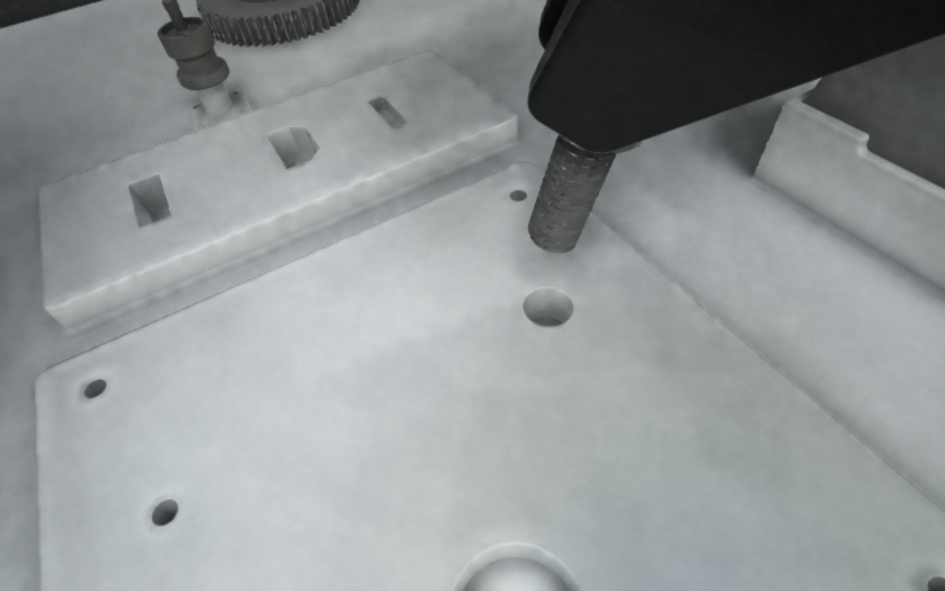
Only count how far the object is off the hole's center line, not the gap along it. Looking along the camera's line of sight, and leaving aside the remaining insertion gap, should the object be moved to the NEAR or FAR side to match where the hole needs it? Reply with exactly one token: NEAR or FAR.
NEAR
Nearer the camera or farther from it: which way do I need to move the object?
Nearer the camera.
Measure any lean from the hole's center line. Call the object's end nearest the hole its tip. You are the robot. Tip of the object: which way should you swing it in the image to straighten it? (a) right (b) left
a
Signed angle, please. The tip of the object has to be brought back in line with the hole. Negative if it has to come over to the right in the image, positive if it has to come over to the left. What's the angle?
-12.4°
